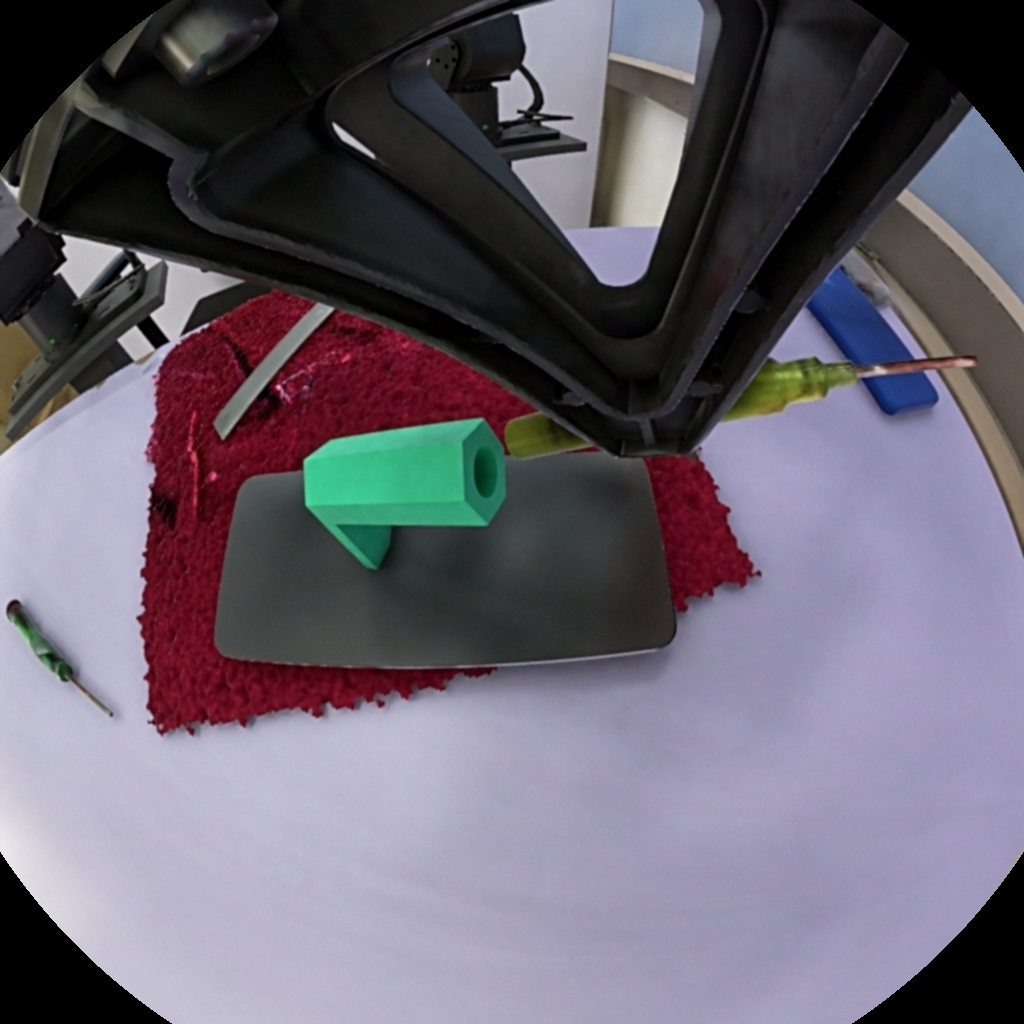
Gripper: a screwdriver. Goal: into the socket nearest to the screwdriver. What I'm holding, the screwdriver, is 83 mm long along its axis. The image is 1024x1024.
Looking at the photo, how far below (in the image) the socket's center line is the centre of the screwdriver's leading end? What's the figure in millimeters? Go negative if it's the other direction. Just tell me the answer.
-5.6

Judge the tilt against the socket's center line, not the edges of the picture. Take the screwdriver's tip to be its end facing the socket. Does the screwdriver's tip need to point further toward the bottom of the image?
No

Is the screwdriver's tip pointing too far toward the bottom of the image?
Yes

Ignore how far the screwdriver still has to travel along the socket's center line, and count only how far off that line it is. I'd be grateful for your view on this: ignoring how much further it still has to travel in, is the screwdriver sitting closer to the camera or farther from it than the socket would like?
farther

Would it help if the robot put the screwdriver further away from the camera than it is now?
No

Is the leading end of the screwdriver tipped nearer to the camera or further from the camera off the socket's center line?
Further

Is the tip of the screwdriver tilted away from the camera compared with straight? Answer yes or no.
yes

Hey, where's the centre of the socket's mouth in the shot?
(486, 471)

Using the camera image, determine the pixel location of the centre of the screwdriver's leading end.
(516, 440)

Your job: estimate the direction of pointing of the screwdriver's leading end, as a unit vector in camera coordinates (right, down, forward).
[-0.80, 0.11, 0.58]

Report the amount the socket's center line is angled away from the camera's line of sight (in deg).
63°

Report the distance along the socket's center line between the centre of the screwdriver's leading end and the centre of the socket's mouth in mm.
6.2 mm

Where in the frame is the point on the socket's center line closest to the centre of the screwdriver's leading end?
(515, 470)

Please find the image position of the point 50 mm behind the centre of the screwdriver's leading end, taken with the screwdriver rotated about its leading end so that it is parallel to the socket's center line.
(789, 428)

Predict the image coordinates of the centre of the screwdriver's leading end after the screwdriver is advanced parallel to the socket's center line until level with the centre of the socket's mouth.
(486, 442)
